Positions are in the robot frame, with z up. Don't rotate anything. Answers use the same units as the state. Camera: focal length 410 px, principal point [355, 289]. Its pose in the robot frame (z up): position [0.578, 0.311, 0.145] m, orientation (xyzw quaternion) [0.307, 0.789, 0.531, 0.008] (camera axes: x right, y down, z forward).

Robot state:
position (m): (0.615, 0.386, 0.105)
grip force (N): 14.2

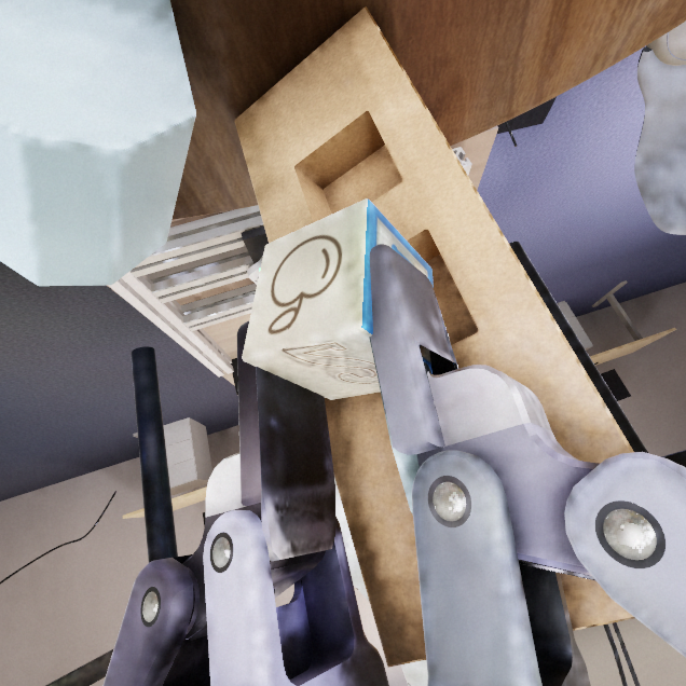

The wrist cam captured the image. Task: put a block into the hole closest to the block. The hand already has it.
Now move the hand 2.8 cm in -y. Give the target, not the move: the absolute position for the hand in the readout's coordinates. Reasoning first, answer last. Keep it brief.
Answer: Now at (0.615, 0.386, 0.105)
Move by (0.000, -0.028, 0.000)
x: 0.615 + 0.000 = 0.615
y: 0.386 - 0.028 = 0.358
z: 0.105 + 0.000 = 0.105
So: (0.615, 0.358, 0.105)
